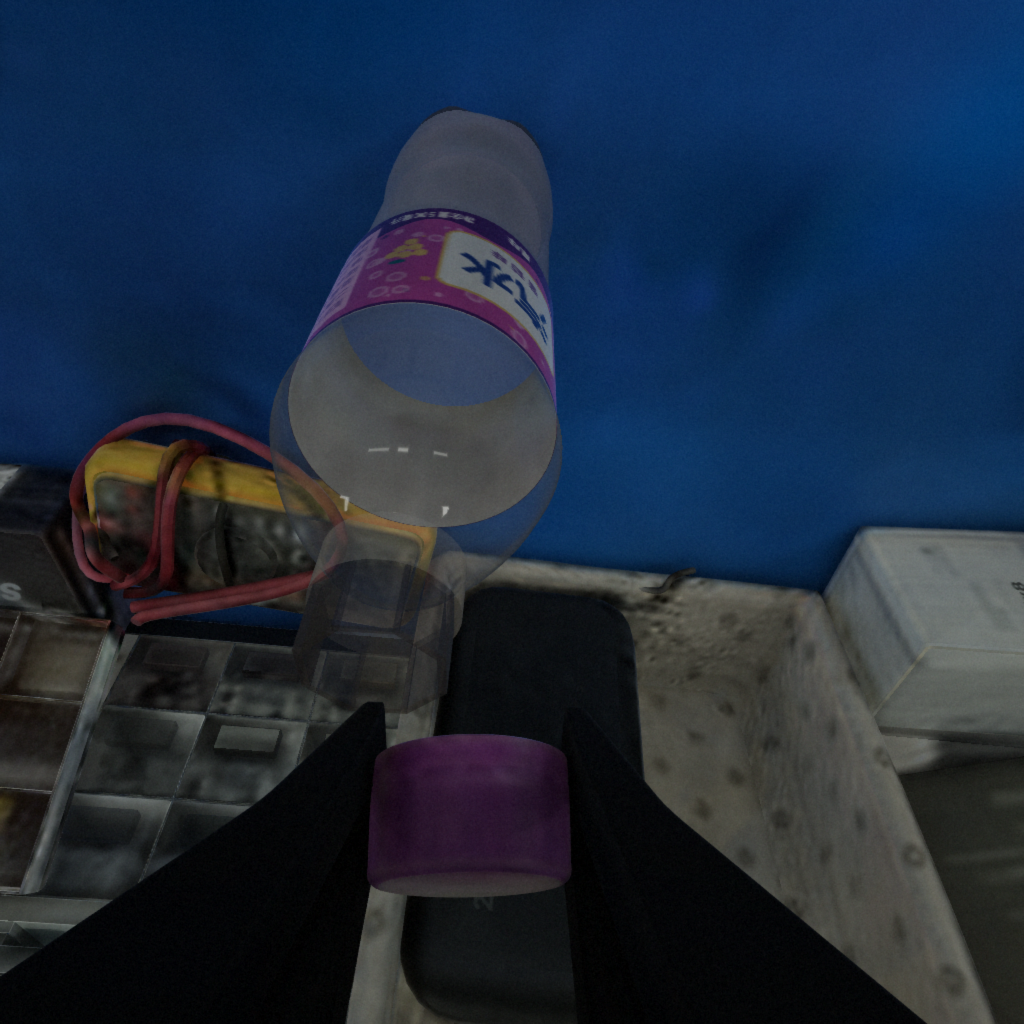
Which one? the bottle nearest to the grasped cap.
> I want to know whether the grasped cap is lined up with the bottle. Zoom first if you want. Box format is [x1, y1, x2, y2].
[230, 370, 810, 950]
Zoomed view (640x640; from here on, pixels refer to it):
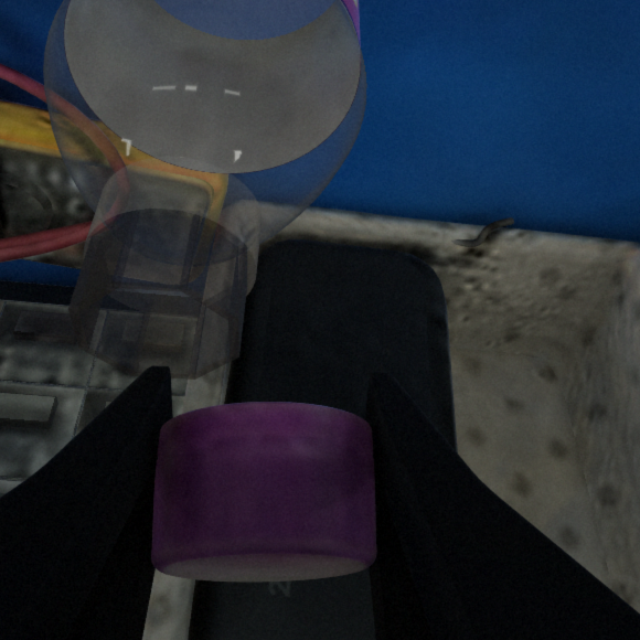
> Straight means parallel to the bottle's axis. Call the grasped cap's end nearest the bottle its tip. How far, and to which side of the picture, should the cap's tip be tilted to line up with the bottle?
4.8° to the right
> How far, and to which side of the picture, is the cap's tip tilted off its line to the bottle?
4.8° to the left
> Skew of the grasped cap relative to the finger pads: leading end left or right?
left
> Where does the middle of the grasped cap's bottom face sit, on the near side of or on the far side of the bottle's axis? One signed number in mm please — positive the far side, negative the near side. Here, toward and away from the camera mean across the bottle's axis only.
+9.1
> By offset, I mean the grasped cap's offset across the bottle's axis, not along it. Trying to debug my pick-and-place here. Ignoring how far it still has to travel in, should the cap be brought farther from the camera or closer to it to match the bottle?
Closer
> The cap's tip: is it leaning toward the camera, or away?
toward
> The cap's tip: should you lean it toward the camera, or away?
away
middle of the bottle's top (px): (156, 334)
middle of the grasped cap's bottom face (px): (266, 434)
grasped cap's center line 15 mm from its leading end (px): (265, 552)
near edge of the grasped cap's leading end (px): (280, 400)
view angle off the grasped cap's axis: 74.7 degrees
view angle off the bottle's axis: 57.4 degrees
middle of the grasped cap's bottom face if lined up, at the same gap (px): (145, 387)
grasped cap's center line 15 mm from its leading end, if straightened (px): (257, 545)
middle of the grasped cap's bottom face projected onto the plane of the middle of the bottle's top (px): (270, 381)
